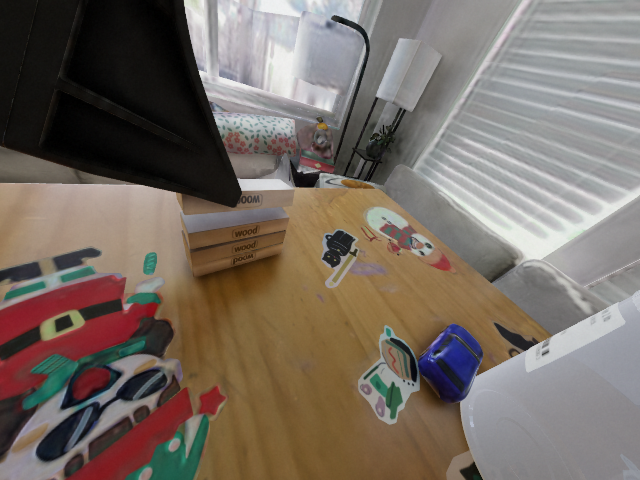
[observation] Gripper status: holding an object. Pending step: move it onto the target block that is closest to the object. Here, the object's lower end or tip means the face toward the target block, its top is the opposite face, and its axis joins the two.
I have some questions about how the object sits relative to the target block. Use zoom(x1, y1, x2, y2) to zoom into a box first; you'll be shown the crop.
zoom(120, 110, 320, 310)
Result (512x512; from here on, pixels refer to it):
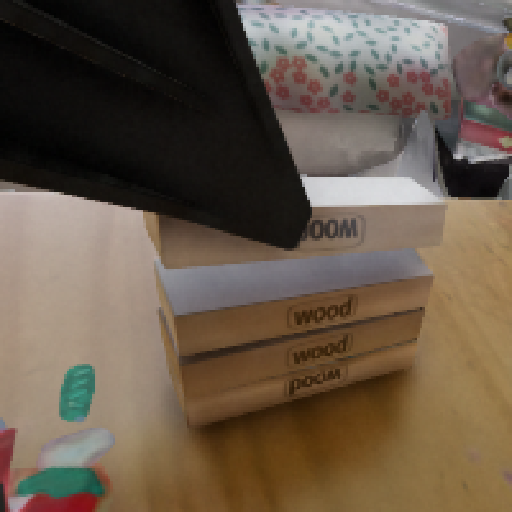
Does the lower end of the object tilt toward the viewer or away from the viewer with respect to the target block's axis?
Toward
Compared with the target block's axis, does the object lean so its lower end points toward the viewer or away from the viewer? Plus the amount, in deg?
Toward, 11°
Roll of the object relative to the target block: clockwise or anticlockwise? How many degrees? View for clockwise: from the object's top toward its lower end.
0°
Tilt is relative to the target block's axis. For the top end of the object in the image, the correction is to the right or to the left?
right
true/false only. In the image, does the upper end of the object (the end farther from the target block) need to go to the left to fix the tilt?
false
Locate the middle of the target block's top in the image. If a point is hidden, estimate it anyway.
(309,267)
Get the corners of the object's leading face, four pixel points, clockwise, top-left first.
(144,228), (404,217), (441,246), (164,271)
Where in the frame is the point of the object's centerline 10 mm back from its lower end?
(310,205)
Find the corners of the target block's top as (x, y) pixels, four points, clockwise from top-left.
(149,257), (402,232), (437,275), (172,319)
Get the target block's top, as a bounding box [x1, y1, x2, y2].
[149, 232, 437, 319]
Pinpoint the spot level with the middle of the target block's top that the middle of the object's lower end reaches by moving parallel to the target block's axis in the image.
(308,266)
